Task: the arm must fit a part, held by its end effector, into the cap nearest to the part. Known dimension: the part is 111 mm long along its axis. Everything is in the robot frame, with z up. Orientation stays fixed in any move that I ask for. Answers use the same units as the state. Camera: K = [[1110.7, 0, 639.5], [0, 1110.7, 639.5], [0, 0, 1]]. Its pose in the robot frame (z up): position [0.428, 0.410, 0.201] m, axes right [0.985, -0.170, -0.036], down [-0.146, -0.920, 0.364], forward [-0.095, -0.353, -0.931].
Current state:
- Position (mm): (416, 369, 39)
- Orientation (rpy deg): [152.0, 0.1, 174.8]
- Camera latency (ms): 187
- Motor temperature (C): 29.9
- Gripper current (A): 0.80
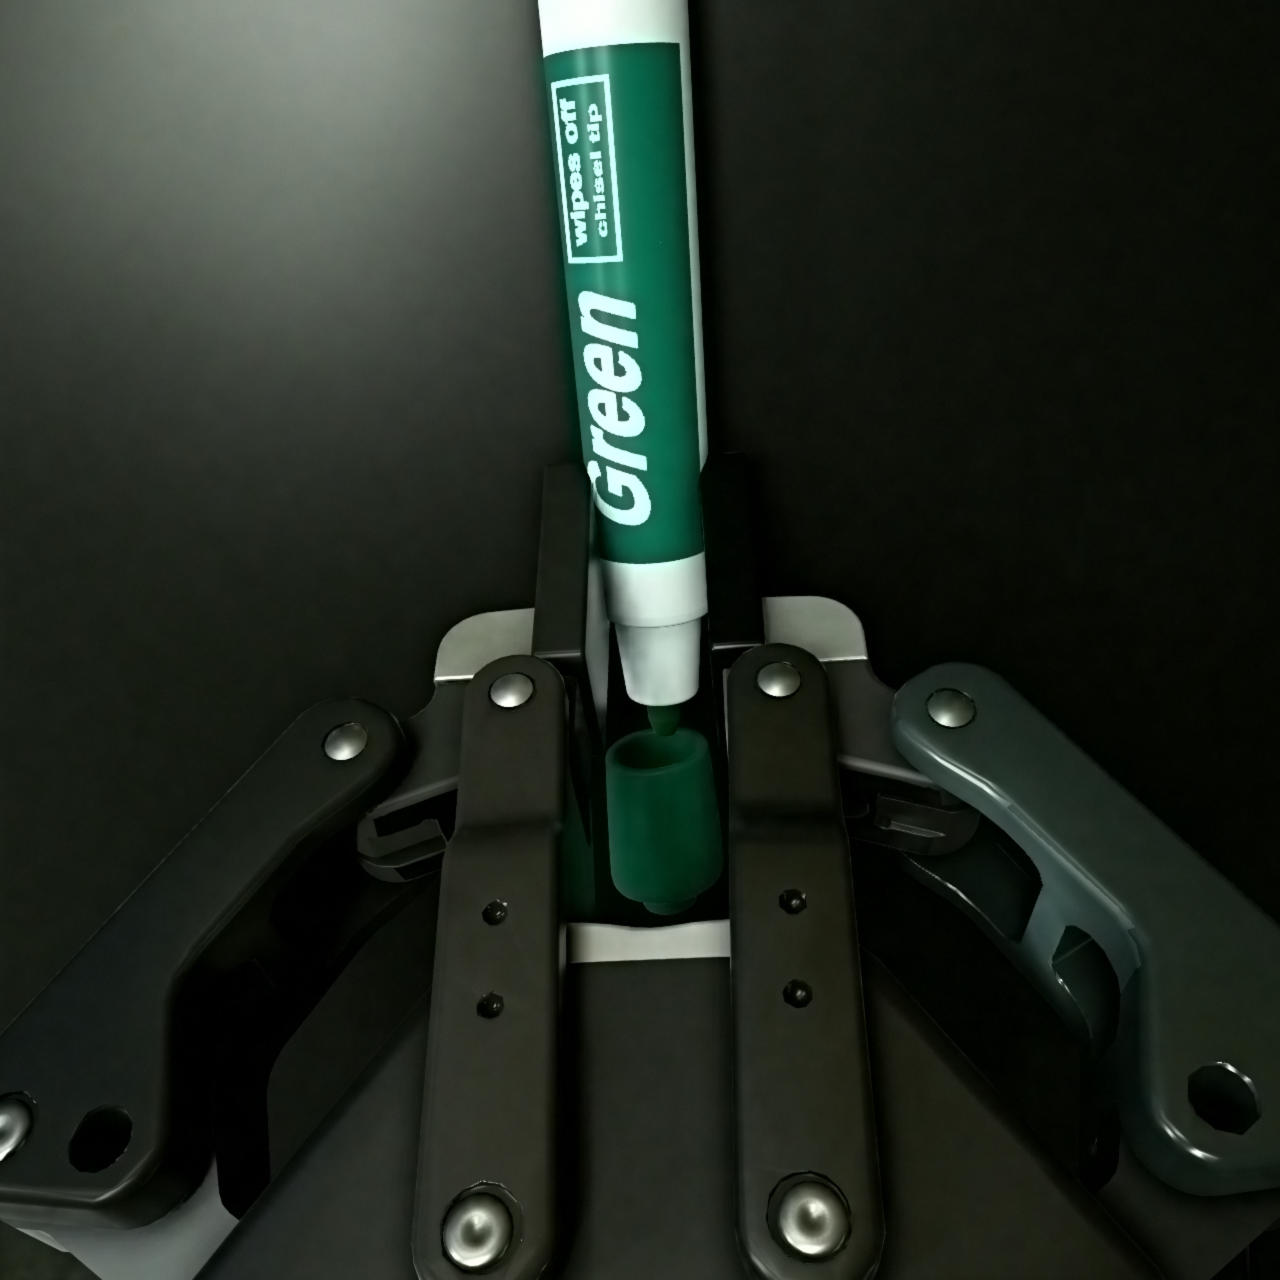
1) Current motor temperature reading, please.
29.9 C

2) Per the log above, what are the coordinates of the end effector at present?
(416, 369, 39)
